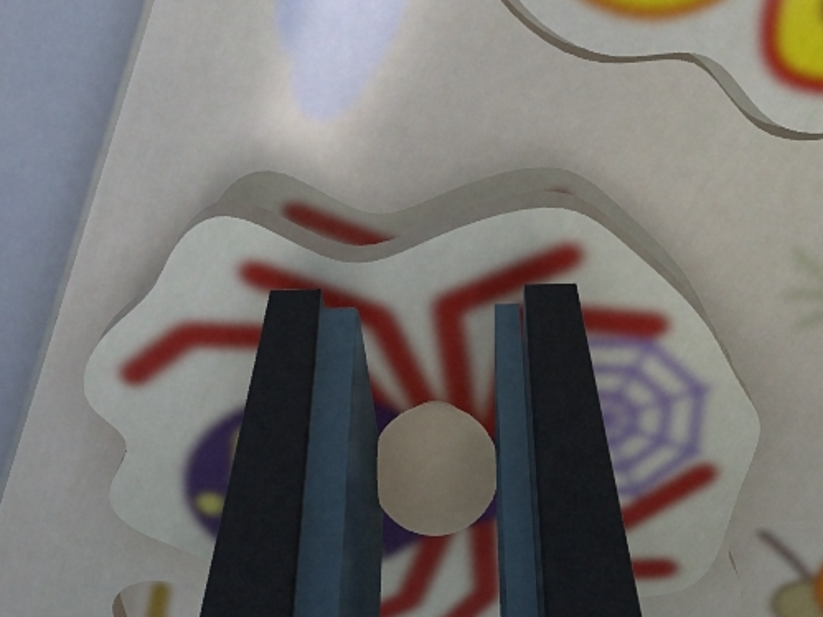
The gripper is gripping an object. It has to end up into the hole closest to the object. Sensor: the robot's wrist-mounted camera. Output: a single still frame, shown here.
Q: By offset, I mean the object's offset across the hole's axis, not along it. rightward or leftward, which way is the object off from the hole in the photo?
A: leftward
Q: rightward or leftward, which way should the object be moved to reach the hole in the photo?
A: rightward
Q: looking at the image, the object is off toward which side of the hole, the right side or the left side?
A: the left side
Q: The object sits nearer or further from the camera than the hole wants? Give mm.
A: Nearer, 3 mm.
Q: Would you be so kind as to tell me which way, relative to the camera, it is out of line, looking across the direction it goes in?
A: Toward the camera
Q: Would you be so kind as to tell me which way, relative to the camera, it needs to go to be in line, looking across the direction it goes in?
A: Away from the camera
